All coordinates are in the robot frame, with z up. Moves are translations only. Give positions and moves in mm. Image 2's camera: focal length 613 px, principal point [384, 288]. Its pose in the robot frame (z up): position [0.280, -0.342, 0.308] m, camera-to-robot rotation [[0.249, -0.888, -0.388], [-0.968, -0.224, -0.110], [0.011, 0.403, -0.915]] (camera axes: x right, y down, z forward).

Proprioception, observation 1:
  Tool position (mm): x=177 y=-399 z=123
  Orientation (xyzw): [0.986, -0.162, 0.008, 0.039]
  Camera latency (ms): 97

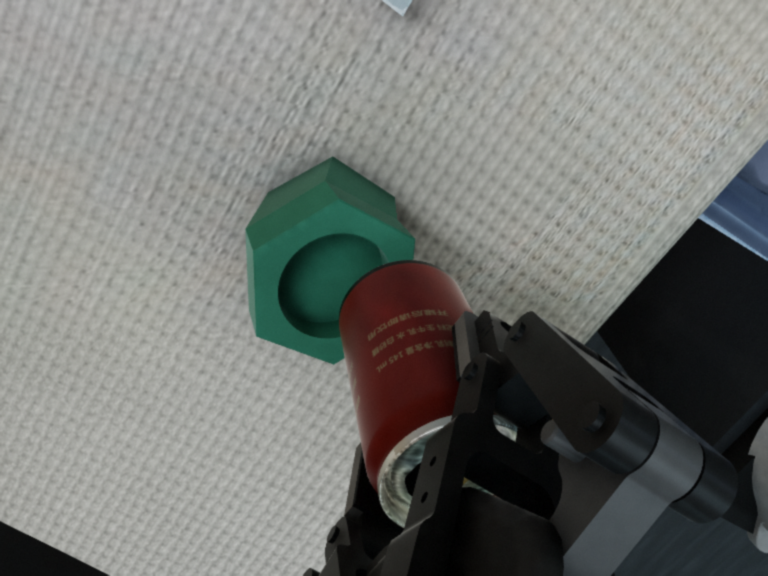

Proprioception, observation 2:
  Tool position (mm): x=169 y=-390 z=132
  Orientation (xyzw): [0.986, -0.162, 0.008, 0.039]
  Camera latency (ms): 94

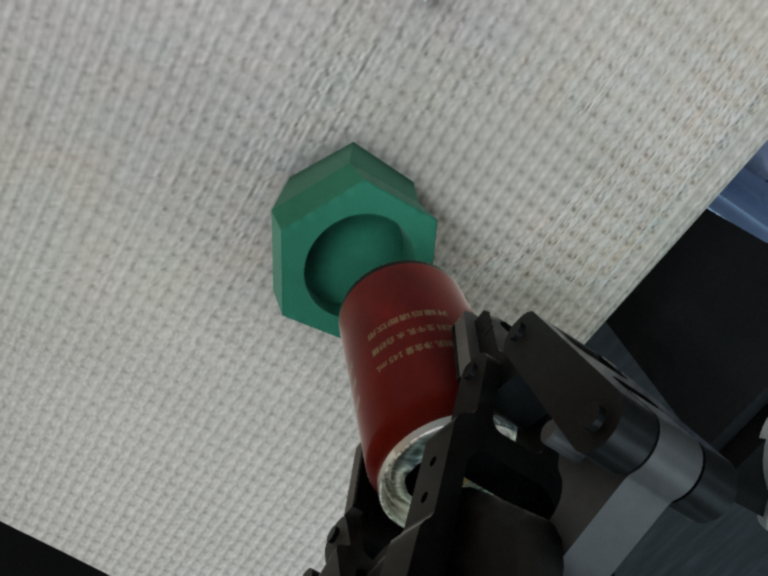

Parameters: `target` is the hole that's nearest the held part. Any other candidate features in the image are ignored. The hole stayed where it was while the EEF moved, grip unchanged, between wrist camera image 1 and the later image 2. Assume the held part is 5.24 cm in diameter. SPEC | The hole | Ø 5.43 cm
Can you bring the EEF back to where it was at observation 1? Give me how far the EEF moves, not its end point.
x=8 y=-9 z=-9

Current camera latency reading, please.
94 ms

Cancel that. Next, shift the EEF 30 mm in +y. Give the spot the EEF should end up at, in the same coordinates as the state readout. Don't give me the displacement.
x=169 y=-360 z=132
